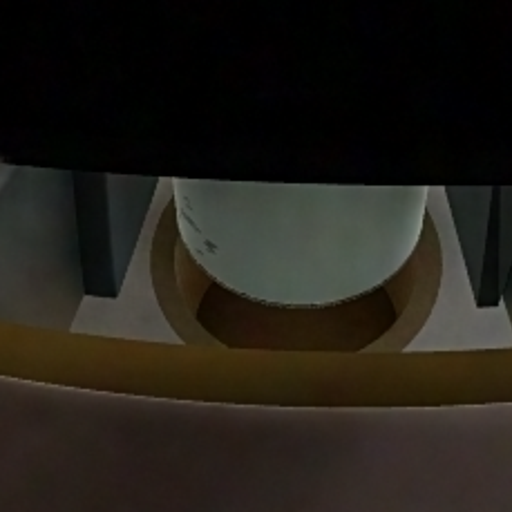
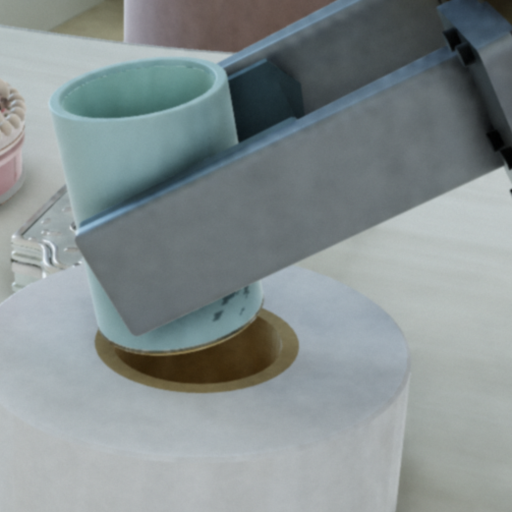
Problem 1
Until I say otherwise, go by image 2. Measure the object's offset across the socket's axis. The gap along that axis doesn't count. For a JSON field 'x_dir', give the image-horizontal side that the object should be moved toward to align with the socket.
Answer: right
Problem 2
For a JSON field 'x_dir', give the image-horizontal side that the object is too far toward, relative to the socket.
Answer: left
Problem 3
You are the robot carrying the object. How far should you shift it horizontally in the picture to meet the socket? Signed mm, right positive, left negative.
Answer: +3.2 mm
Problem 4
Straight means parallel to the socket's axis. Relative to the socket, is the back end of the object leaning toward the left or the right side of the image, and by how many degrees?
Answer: Toward the left side, 11 degrees
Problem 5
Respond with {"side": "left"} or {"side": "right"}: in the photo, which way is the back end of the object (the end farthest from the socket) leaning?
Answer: {"side": "left"}
